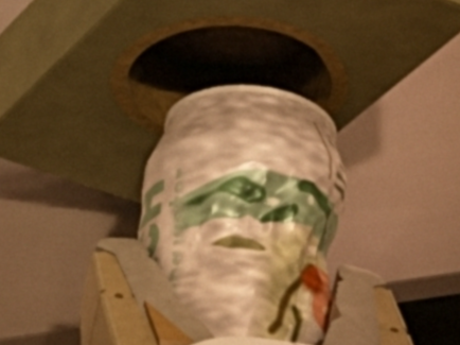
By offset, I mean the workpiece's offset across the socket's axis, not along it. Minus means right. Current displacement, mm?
-6 mm
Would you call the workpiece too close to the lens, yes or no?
No
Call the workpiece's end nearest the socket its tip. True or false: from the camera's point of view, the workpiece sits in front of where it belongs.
False
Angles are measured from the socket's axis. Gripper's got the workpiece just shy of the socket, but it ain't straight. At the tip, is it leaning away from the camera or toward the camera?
Toward
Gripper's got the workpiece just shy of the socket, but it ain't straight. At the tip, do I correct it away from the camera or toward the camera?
Away
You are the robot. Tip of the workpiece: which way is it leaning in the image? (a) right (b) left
a
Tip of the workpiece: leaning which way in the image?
Right
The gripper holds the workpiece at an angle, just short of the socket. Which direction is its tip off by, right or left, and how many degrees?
Right, 4 degrees
